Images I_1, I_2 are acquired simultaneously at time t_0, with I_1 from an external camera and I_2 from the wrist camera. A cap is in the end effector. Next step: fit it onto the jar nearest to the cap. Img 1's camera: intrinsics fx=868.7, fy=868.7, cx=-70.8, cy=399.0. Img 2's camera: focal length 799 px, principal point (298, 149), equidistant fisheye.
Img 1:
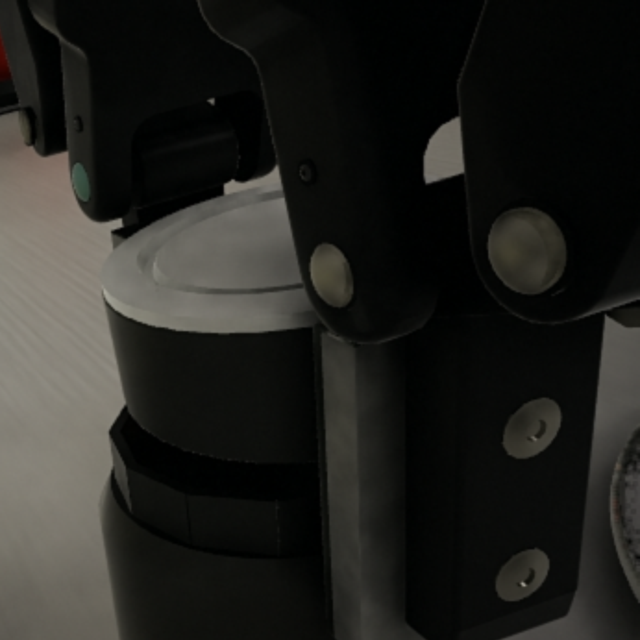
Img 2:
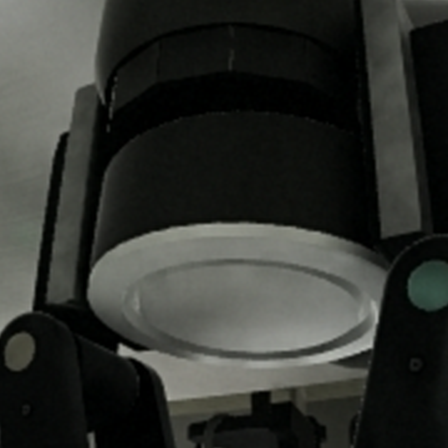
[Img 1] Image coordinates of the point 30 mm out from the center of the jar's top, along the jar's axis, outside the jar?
(242, 173)

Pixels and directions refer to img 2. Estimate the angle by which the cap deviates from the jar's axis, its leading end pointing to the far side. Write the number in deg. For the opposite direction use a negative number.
4

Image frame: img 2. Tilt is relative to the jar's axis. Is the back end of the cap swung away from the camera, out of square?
No

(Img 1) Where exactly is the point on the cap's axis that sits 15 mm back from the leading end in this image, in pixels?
(285, 250)

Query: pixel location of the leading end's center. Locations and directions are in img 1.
(299, 367)

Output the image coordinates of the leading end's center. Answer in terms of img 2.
(253, 202)

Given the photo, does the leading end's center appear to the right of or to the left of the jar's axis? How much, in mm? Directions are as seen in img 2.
Right, 2.5 mm

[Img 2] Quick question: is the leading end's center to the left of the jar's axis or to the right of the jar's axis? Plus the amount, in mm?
Right, 2.5 mm

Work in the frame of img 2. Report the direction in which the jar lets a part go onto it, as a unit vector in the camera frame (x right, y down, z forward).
[-0.02, -0.86, 0.52]

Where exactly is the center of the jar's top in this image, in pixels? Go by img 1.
(258, 419)

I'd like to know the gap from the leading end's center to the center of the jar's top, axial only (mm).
5.3 mm

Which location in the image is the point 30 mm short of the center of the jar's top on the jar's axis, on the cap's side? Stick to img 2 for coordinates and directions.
(232, 367)

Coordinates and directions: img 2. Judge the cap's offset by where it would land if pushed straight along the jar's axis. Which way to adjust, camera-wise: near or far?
Near.

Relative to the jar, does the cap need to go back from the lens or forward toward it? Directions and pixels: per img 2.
Forward toward the lens, 5.0 mm.

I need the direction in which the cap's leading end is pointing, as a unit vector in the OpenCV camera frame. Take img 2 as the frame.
[0.01, -0.82, 0.57]

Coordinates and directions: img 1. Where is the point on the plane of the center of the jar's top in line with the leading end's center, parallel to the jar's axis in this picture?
(300, 407)

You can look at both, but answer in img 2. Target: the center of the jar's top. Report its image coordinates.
(235, 150)

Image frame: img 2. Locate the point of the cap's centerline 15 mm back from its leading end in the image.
(249, 302)

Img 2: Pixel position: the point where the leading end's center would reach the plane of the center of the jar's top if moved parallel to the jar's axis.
(254, 168)

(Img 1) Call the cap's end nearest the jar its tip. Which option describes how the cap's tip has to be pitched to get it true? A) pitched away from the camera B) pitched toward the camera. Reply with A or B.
B

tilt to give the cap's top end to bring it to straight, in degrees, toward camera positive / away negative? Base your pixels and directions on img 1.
-2°

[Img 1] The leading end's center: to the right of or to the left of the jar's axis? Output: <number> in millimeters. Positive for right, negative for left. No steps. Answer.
4.9

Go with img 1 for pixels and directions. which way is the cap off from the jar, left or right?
right
